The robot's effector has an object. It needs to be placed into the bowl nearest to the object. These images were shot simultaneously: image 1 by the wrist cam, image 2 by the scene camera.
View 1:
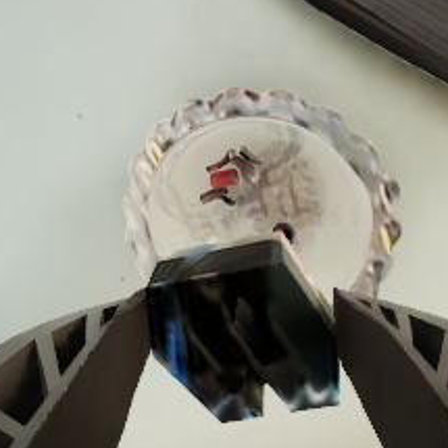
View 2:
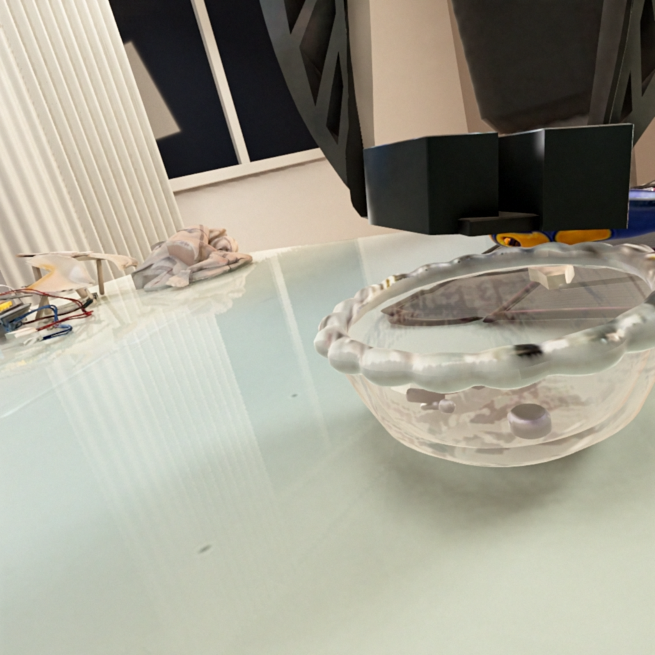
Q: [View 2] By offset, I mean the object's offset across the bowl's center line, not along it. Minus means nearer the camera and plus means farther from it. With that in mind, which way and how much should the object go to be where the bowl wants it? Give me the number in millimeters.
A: +13.4 mm
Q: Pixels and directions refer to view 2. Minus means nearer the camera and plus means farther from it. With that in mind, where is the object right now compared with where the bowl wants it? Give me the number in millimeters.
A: -13.4 mm
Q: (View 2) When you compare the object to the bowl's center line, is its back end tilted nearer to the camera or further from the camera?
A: Further
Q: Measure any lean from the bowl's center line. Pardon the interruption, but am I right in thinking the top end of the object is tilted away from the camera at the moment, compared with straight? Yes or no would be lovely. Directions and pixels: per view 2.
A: Yes
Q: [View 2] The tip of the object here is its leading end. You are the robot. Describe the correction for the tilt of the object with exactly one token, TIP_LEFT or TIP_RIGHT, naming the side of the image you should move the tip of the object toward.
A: TIP_RIGHT
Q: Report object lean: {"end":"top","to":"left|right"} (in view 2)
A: {"end":"top","to":"right"}
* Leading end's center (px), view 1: x=248, y=311
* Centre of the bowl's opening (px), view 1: x=255, y=236
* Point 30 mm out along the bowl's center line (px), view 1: x=237, y=297
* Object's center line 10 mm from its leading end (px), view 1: x=249, y=335
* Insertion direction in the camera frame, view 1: [0.16, -0.44, 0.89]
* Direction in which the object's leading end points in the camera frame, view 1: [-0.03, -0.38, 0.92]
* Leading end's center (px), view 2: x=474, y=221
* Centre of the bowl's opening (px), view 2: x=484, y=289
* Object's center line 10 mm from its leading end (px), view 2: x=476, y=173
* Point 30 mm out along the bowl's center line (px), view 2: x=464, y=170
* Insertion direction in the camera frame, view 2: [0.25, 0.93, 0.29]
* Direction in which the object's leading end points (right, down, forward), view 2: [0.05, 0.96, 0.29]
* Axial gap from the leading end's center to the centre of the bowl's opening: 19.6 mm
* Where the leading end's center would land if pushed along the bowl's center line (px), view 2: x=488, y=305
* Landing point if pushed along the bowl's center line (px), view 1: x=258, y=271
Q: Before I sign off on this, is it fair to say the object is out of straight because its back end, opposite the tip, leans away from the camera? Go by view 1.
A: No
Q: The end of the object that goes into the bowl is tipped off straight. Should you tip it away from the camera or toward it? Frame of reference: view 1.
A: toward
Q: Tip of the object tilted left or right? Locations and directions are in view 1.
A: Left
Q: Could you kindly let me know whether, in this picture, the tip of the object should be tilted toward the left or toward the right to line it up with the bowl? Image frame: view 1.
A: The tip should be tilted toward the right.
